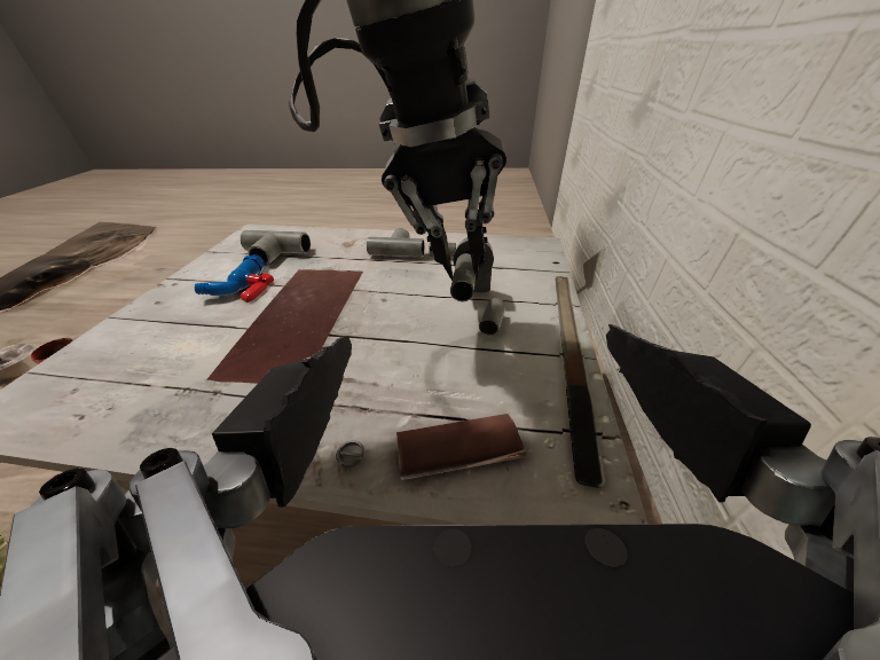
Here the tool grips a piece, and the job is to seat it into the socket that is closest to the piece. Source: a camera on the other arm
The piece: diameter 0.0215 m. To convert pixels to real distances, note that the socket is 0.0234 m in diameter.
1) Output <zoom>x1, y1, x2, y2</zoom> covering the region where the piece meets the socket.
<zoom>380, 220, 500, 340</zoom>
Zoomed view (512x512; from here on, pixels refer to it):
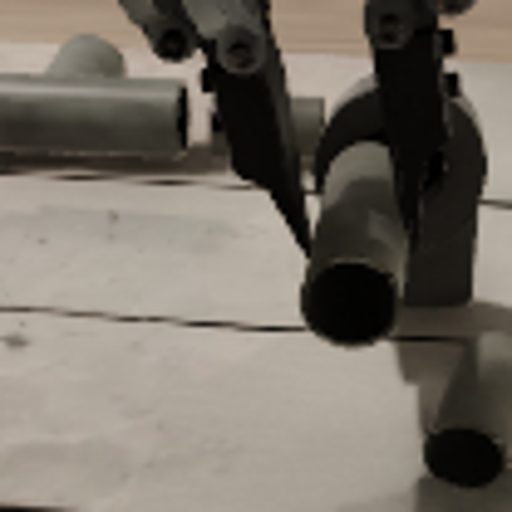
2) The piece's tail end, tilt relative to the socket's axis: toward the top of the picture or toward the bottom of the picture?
down
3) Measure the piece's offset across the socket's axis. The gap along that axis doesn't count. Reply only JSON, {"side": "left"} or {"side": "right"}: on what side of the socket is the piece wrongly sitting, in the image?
{"side": "left"}
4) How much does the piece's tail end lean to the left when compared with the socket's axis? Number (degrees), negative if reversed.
0
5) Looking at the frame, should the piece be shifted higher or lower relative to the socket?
Higher
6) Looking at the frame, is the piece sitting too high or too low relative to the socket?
Too low
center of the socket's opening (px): [399, 170]
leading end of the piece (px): [368, 183]
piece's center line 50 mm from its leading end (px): [357, 255]
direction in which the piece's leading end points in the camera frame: [0.12, -0.50, 0.86]
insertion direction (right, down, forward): [0.12, -0.39, 0.91]
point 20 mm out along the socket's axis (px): [397, 187]
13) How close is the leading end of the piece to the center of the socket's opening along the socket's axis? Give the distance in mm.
Can't tell exactly from nearly end-on: about 0 to 14 mm. A look from the side would help.
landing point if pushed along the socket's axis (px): [369, 180]
